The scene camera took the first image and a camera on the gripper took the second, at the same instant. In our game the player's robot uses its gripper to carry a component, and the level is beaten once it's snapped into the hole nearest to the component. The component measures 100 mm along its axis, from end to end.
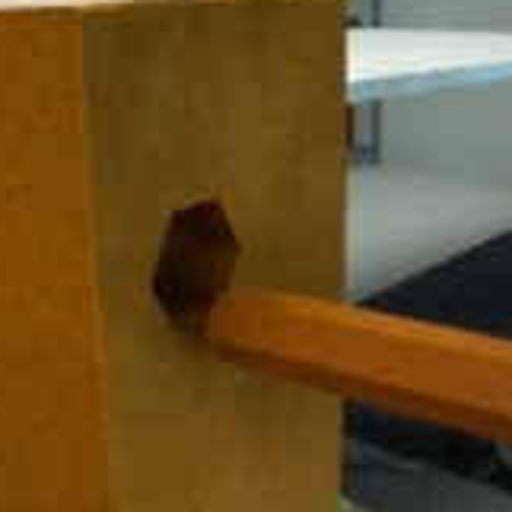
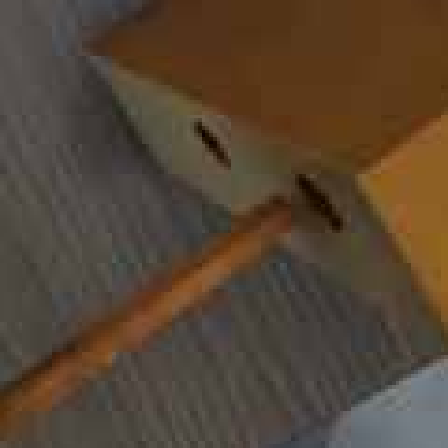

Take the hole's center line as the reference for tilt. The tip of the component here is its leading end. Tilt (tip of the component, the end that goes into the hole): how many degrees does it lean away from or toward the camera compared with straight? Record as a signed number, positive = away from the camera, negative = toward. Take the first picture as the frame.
3°
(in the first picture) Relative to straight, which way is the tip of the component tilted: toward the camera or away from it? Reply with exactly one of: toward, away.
away
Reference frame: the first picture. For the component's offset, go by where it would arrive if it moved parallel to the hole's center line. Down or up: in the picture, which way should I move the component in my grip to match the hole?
up
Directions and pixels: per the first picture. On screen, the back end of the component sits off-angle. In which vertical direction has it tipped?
Up
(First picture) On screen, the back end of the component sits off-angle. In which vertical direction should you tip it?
Down
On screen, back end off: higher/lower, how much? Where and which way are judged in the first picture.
Higher, 2°
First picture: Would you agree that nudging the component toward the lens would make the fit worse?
No
